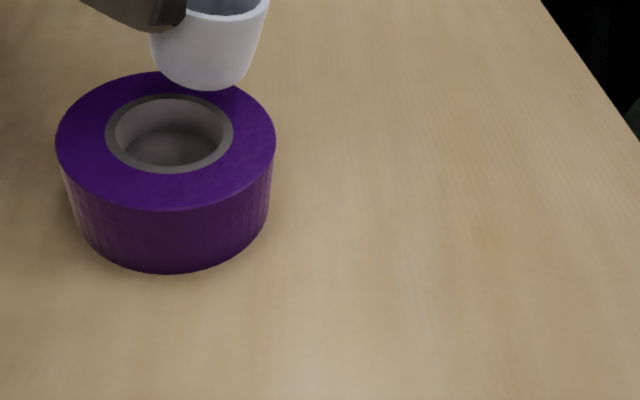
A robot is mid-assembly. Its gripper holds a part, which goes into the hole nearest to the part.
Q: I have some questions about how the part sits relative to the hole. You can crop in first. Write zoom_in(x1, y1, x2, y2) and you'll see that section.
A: zoom_in(60, 0, 340, 280)
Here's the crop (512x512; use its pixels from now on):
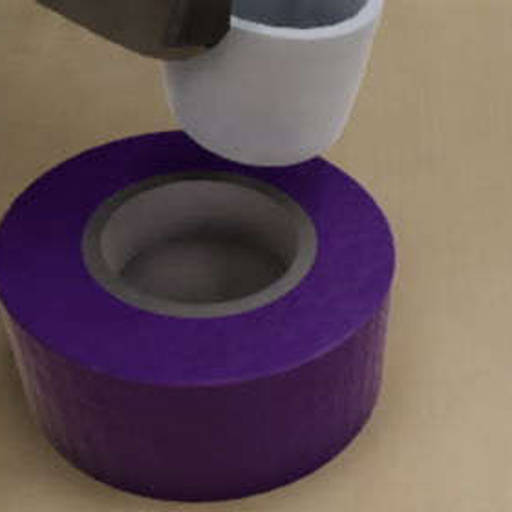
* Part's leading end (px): (257, 113)
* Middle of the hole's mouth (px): (202, 238)
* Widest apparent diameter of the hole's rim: 198 px
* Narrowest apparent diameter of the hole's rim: 123 px
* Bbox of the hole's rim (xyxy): [101, 180, 298, 304]
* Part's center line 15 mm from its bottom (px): (266, 23)
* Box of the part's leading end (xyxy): [167, 61, 341, 170]
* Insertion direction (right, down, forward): [-0.15, 0.68, 0.72]
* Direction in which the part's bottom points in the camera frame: [-0.26, 0.61, 0.75]
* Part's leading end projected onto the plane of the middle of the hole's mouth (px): (258, 198)
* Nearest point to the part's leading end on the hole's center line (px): (195, 151)

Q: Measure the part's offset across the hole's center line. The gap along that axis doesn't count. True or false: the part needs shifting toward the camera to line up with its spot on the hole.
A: True

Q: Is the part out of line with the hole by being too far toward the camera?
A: No

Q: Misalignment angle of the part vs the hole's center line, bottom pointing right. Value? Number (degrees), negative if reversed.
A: -5.6

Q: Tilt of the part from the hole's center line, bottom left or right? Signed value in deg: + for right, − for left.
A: -5.6

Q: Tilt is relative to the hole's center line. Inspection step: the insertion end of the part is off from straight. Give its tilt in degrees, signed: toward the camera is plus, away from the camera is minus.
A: -4.9°

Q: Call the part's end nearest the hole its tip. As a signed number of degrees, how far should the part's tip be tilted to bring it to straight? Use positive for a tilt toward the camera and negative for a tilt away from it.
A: +4.9°

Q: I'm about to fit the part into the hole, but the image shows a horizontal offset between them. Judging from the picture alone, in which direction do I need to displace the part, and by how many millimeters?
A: Left, 8.7 mm.

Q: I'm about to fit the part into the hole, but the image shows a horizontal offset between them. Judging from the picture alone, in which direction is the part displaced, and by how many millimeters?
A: Right, 8.7 mm.
